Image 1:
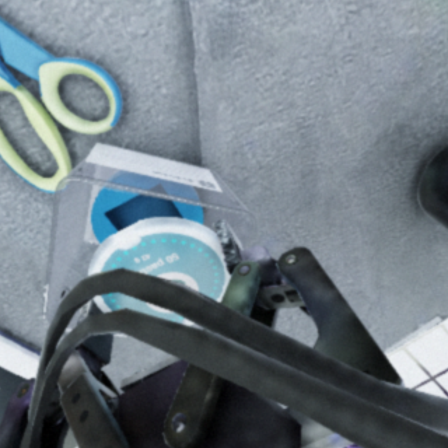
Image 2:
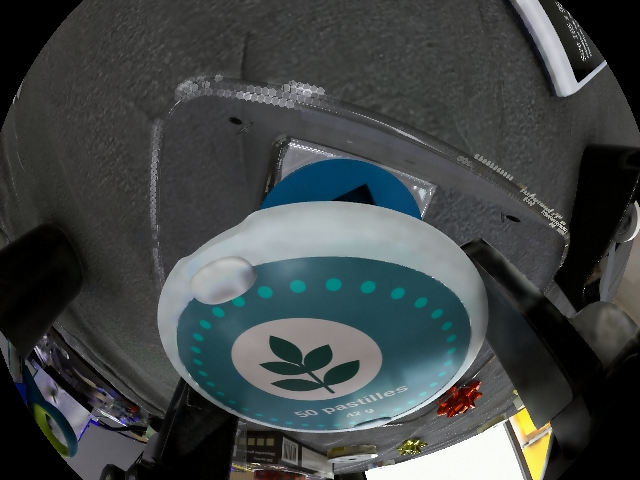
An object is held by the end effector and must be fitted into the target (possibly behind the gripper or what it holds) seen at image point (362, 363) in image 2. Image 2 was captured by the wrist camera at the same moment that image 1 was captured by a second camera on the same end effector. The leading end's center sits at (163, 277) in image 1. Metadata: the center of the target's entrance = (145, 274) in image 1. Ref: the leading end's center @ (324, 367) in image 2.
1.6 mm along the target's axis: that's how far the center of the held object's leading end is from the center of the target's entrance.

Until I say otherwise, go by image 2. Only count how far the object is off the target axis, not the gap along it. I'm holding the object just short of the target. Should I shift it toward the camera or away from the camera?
I should shift it away from the camera.

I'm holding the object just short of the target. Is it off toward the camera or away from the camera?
It's off toward the camera.

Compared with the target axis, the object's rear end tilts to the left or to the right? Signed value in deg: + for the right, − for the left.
0

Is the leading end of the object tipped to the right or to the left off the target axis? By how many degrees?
0 degrees

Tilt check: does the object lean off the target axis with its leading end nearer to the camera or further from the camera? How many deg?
0 degrees

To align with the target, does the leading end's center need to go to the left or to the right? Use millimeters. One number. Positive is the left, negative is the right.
-9.2

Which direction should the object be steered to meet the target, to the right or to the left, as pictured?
It should be steered to the right.
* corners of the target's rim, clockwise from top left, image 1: (61, 177), (257, 218), (202, 340), (44, 326)
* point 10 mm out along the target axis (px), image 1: (145, 287)
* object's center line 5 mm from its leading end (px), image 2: (324, 385)
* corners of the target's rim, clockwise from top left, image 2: (170, 90), (571, 241), (415, 421), (191, 397)
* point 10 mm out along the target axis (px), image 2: (368, 398)
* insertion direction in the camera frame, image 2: [-0.01, -0.44, 0.90]
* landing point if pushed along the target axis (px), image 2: (324, 361)
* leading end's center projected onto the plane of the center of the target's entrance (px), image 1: (163, 275)
